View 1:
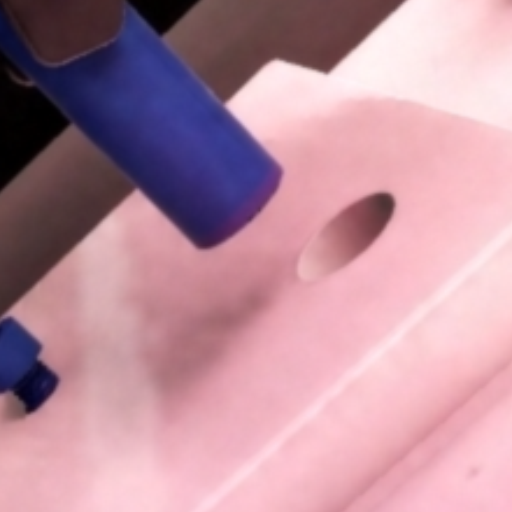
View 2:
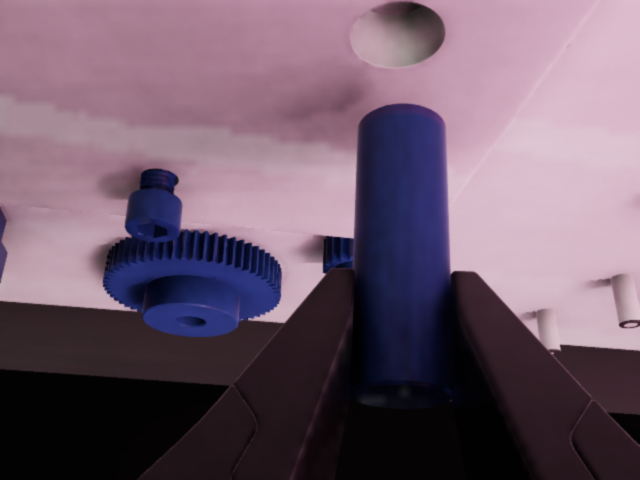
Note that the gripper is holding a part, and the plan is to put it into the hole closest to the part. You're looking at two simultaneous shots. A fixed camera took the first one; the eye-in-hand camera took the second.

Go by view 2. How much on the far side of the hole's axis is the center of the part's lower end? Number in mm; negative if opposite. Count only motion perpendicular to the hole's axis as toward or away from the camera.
8.5

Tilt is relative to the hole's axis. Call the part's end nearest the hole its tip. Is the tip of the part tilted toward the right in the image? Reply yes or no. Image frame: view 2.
yes

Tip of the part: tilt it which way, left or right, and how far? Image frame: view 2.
1.9° to the left
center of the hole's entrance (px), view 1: (344, 235)
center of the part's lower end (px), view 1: (241, 209)
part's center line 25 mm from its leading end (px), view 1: (112, 77)
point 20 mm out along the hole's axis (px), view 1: (251, 134)
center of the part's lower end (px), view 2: (401, 128)
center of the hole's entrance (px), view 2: (397, 37)
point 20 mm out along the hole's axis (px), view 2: (401, 127)
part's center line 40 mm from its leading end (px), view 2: (402, 337)
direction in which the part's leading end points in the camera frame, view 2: [0.05, -0.90, 0.44]
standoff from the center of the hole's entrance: 14.0 mm
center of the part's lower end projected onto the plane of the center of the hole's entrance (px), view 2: (398, 68)
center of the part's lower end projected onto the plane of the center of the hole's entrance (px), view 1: (307, 279)

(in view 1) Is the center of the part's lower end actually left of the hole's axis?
yes

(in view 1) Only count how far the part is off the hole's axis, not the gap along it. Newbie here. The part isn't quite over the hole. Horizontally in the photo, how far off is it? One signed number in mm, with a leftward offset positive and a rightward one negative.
+8.0 mm
